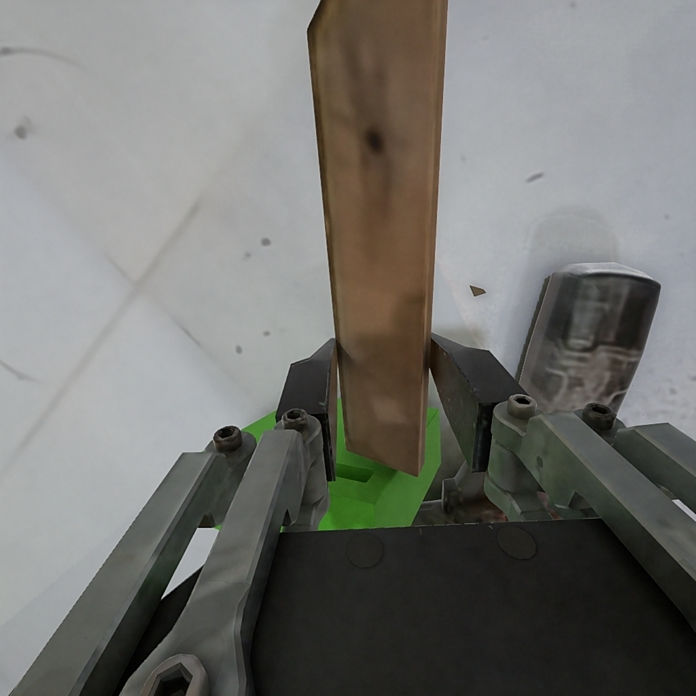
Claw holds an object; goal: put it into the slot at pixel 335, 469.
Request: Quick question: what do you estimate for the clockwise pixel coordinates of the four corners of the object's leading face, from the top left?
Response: (354, 439), (424, 463), (417, 478), (345, 452)
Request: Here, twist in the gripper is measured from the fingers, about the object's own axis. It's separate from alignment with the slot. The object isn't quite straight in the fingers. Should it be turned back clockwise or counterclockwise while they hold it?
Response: It should be turned back counterclockwise, 29.3 degrees.
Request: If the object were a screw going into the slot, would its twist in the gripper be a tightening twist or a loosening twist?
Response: It would be a tightening twist of 29.3 degrees.
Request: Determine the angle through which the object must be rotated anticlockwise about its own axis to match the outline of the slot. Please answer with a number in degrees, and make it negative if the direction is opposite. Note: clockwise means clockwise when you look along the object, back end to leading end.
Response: 2.0
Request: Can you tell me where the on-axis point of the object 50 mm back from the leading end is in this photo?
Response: (382, 359)
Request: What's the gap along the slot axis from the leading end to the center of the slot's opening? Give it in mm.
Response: 5.0 mm
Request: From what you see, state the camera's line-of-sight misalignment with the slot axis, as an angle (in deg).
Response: 60.3 degrees
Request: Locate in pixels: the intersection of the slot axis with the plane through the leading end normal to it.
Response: (334, 459)
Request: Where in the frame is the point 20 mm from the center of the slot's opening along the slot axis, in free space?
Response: (331, 427)
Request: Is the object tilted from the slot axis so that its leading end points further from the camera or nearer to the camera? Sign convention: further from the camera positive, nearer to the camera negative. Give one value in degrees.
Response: 17.5
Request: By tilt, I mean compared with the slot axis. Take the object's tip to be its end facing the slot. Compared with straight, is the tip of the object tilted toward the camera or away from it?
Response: The tip is tilted 17.5° away from the camera.
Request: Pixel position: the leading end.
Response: (384, 457)
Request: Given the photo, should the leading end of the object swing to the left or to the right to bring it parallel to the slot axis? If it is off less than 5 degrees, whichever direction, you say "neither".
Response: neither
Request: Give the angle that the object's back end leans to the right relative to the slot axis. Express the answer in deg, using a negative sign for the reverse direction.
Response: 0.5
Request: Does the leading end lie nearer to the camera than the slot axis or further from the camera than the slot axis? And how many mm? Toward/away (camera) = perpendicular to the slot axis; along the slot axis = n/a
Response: nearer, 2.2 mm
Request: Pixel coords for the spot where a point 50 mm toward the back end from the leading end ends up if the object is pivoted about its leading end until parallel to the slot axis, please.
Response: (377, 346)
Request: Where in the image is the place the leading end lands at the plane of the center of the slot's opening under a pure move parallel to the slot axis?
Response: (384, 468)
